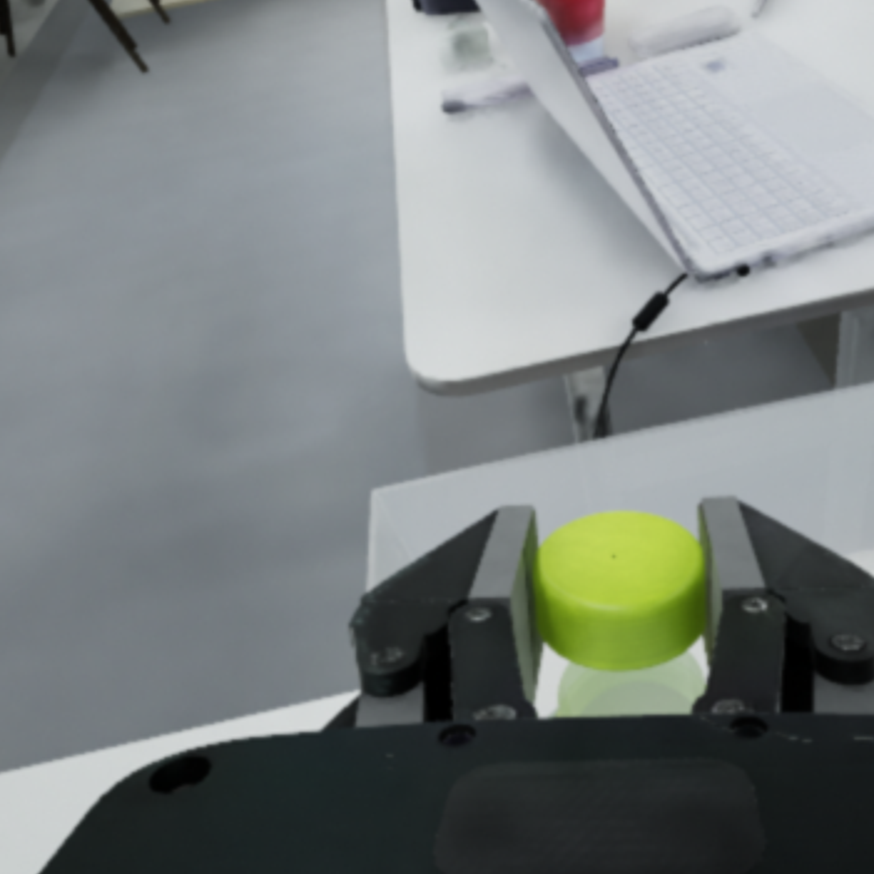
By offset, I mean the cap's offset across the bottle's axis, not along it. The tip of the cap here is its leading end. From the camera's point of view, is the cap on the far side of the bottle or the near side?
The far side
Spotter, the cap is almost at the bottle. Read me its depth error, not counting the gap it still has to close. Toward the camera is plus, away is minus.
-11.3 mm
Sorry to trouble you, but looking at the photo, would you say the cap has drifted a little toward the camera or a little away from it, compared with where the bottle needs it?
away
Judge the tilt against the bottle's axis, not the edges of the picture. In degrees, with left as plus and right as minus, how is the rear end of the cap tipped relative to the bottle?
-5°
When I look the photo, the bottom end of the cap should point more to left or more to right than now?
right
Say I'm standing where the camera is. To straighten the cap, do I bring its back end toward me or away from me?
Toward
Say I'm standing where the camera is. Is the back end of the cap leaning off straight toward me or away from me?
Away
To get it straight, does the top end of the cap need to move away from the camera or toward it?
Toward
